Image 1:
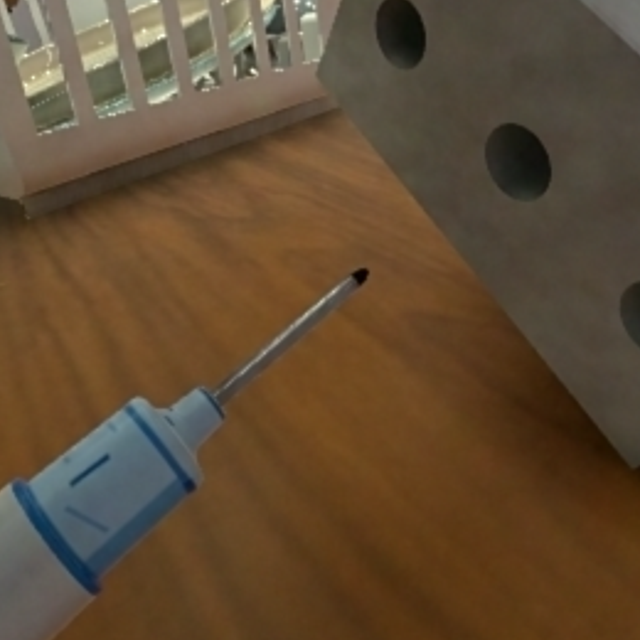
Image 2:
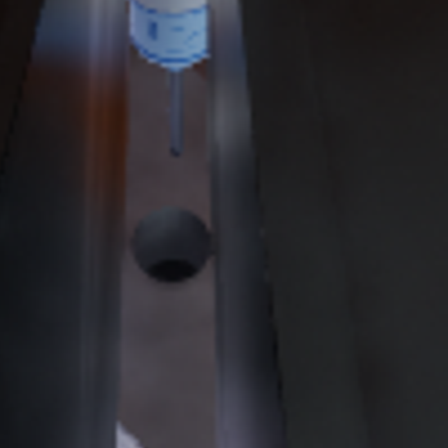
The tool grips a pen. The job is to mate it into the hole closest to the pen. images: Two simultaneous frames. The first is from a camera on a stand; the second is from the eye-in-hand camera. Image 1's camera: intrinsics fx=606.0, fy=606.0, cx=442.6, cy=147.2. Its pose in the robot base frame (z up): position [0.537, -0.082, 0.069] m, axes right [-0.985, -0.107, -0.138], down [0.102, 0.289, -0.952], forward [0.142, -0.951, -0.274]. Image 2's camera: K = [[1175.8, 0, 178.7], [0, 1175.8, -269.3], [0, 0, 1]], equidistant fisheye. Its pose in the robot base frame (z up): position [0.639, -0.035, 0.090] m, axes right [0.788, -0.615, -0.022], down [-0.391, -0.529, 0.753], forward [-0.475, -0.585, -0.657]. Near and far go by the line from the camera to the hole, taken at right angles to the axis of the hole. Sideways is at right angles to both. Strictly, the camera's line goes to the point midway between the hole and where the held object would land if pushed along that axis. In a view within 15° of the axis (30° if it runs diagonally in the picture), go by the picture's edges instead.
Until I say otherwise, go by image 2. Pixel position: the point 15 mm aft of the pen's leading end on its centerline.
(175, 80)

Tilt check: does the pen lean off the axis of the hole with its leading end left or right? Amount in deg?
0.1 degrees right

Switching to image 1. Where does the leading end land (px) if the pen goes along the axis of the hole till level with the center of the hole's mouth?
(515, 188)

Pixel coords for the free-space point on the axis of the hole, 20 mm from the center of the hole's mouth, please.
(409, 217)

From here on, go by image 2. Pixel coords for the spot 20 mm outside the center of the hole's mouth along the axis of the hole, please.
(170, 200)

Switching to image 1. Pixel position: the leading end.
(366, 270)

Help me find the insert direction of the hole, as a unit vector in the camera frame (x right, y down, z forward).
[0.69, -0.29, 0.66]

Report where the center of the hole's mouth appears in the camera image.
(516, 162)

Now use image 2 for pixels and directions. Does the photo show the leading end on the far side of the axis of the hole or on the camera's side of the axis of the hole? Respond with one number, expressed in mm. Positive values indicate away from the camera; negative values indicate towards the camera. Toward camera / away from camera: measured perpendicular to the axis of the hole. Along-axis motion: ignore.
+3.8

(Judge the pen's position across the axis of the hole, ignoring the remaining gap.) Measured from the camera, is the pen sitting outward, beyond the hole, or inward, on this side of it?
Outward

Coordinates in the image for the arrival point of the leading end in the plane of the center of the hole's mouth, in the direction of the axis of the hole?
(177, 218)

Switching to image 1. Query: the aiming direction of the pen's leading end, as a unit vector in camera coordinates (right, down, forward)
[0.64, -0.49, 0.60]

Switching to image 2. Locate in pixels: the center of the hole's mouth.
(171, 244)

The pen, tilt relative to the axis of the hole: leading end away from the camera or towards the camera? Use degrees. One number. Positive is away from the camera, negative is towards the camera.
-12.4

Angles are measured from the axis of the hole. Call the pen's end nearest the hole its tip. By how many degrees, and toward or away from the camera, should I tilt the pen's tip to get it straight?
12.4 degrees, away from the camera.

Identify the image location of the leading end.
(176, 153)

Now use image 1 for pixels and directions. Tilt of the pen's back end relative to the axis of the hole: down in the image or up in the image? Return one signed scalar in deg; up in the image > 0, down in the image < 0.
-11.1

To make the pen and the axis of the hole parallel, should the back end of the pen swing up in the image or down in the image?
up
